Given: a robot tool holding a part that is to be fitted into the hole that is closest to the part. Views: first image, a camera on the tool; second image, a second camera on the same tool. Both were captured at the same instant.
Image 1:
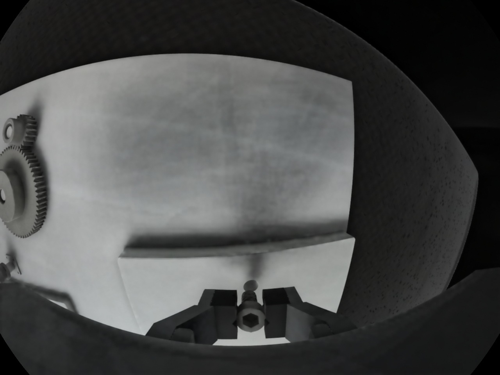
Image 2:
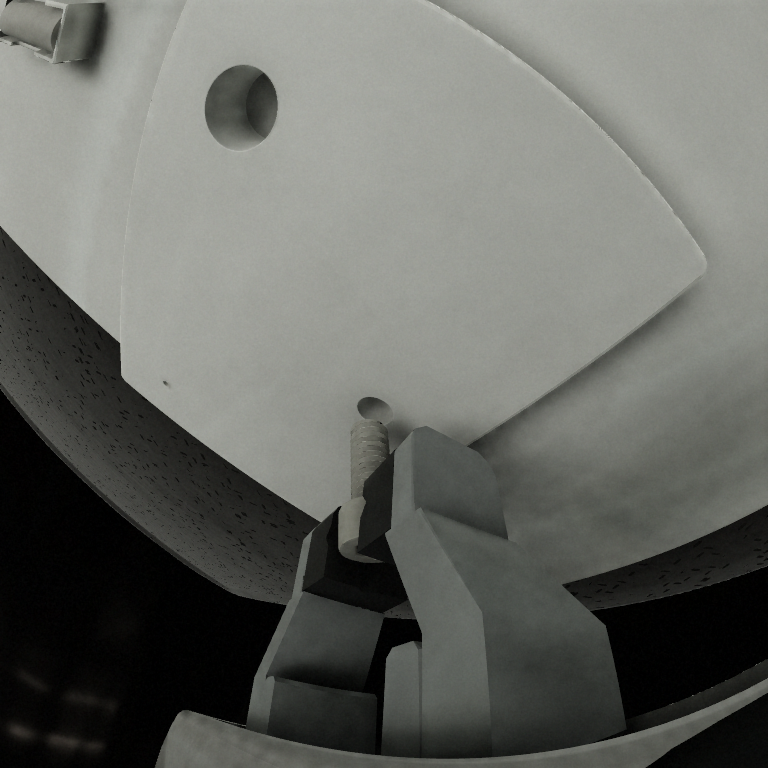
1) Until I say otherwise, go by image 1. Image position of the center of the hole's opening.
(251, 286)

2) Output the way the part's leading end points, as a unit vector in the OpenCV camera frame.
[-0.03, 0.16, 0.99]

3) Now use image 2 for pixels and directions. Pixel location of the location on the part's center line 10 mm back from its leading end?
(370, 467)

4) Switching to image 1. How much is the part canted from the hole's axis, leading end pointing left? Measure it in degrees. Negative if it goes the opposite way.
-6

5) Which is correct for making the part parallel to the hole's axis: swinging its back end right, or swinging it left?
right

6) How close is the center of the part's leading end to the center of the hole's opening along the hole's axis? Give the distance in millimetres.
8.9 mm

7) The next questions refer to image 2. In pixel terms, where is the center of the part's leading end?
(369, 431)

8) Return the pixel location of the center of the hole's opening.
(374, 411)

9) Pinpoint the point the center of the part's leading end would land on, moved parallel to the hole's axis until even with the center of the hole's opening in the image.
(381, 404)

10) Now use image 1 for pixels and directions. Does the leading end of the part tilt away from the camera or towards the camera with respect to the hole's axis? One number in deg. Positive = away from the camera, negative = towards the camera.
21

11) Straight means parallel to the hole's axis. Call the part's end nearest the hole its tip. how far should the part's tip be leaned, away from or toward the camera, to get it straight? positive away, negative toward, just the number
-21°

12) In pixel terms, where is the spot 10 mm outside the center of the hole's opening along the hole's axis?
(255, 296)

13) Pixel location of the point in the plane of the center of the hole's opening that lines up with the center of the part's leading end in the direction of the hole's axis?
(245, 287)

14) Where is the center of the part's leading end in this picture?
(248, 296)

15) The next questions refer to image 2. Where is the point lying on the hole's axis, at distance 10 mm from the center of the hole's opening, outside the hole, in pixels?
(360, 441)

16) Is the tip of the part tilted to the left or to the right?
The tip is tilted to the left.

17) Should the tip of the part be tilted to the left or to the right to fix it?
The tip should be tilted to the right.

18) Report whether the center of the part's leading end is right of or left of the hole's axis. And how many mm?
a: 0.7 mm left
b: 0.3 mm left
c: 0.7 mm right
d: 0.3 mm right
c

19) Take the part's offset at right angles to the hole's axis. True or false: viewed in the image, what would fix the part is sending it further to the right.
False
